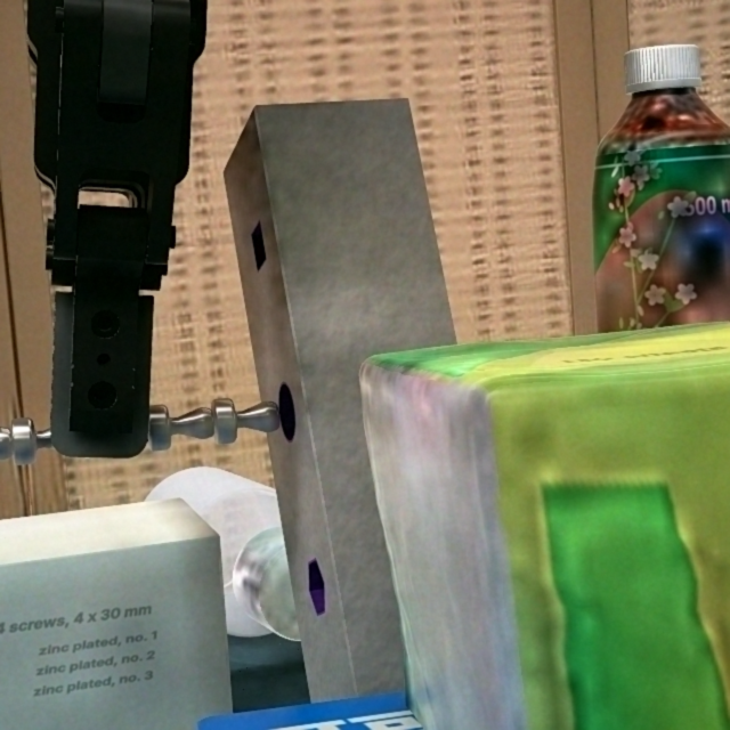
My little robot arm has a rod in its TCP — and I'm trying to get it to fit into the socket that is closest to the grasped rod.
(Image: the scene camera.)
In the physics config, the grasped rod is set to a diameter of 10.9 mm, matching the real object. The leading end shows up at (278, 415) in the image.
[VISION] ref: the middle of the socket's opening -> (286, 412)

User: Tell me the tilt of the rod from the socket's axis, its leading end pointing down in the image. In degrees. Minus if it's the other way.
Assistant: 1
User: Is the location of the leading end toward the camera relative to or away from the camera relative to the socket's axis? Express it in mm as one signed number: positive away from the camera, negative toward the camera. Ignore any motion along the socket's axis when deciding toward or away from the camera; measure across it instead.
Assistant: 0
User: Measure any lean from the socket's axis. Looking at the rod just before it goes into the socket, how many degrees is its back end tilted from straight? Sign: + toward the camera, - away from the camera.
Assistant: -6°
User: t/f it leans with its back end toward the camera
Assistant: false
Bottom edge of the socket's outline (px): (290, 440)
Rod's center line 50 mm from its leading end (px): (68, 436)
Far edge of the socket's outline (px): (279, 413)
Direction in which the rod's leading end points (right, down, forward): [0.97, -0.09, 0.20]
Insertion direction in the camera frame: [0.95, -0.10, 0.31]
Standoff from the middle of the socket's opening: 2 mm
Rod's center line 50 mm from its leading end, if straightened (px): (70, 439)
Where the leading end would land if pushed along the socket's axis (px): (287, 414)
